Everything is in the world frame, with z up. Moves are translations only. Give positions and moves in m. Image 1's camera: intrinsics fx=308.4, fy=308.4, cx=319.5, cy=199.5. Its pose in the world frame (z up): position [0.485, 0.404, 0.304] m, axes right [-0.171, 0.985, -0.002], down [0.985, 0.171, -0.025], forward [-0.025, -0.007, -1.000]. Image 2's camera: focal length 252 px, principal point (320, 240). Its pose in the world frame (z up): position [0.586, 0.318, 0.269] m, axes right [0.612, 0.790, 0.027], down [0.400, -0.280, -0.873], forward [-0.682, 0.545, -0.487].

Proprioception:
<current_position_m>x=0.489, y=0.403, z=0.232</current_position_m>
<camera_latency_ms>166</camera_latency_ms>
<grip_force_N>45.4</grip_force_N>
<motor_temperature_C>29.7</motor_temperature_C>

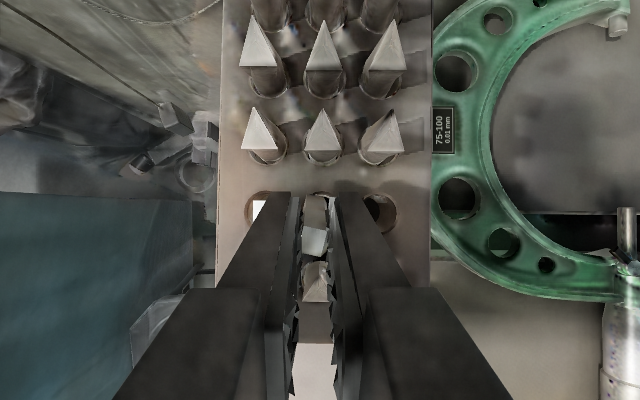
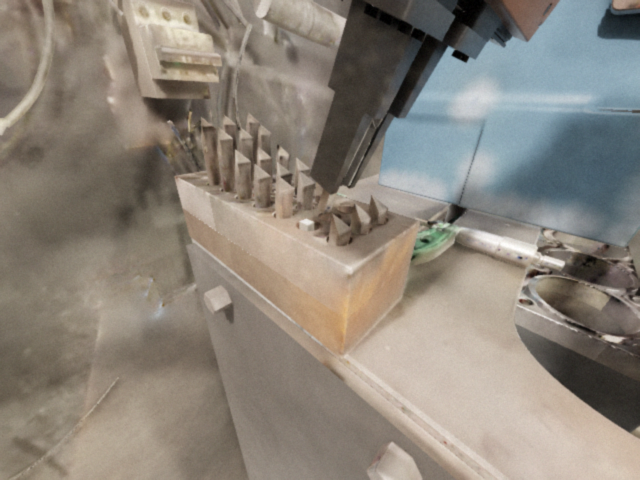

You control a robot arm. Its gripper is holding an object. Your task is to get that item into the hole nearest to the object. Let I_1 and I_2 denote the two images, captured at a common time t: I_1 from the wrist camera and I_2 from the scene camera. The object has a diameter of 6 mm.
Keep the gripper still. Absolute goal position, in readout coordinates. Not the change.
x=0.489, y=0.403, z=0.232
